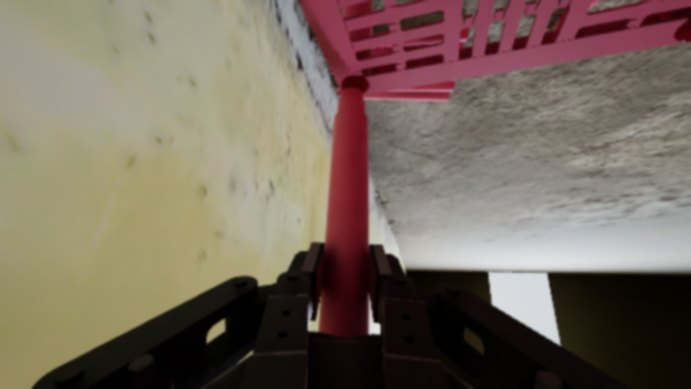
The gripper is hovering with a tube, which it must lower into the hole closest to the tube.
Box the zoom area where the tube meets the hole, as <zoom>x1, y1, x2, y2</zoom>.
<zoom>290, 60, 430, 200</zoom>
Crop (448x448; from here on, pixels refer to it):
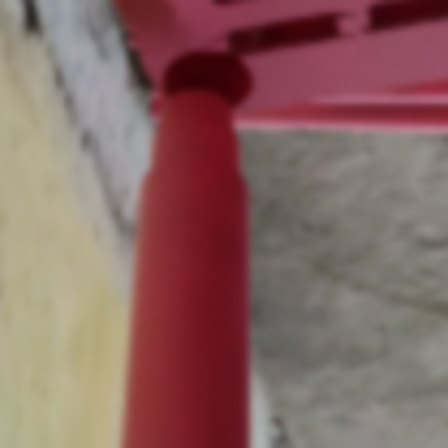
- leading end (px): [196, 120]
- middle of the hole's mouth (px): [207, 82]
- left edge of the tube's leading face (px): [158, 119]
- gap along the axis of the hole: 7 mm
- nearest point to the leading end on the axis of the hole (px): [206, 107]
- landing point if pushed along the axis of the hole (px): [197, 95]

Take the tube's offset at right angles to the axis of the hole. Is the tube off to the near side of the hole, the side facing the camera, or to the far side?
far

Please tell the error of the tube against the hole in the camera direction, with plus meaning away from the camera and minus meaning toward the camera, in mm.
+5 mm

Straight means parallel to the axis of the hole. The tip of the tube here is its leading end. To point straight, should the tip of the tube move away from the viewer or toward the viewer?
toward

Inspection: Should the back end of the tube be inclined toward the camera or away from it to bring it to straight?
The back end should be inclined 10.1° away from the camera.
